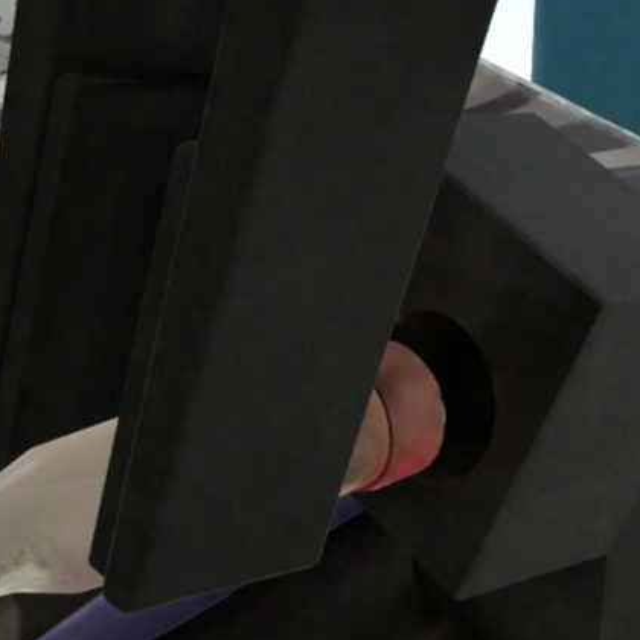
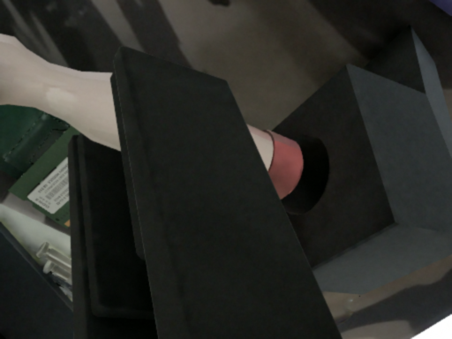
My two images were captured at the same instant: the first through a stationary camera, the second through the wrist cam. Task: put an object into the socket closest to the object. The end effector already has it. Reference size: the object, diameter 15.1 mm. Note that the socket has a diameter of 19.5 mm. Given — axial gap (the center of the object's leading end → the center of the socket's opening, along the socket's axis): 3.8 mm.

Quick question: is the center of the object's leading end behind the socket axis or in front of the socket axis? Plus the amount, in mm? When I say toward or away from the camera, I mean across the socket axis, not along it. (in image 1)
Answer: 0 mm

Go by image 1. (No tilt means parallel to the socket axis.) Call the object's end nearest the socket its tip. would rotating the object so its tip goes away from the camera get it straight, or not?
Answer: yes

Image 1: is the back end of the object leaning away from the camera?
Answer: yes

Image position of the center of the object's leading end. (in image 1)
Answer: (404, 403)

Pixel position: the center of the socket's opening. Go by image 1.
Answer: (426, 397)

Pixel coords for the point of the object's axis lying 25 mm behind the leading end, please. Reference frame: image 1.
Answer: (227, 462)

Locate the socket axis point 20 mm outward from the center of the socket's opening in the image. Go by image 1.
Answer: (296, 422)

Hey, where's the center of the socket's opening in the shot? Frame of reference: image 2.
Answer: (300, 174)

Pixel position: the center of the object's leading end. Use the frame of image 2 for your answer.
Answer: (286, 171)

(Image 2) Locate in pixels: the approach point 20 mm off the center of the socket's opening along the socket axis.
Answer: (230, 158)

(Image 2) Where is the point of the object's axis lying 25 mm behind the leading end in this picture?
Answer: (193, 138)

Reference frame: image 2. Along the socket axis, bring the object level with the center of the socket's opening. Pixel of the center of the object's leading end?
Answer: (299, 174)

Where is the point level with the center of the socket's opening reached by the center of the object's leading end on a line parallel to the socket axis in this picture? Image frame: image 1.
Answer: (428, 399)

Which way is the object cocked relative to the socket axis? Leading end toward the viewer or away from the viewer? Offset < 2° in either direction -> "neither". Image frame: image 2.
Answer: toward

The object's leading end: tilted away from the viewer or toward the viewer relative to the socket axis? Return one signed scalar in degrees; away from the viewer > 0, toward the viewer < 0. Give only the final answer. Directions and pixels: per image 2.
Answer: -5
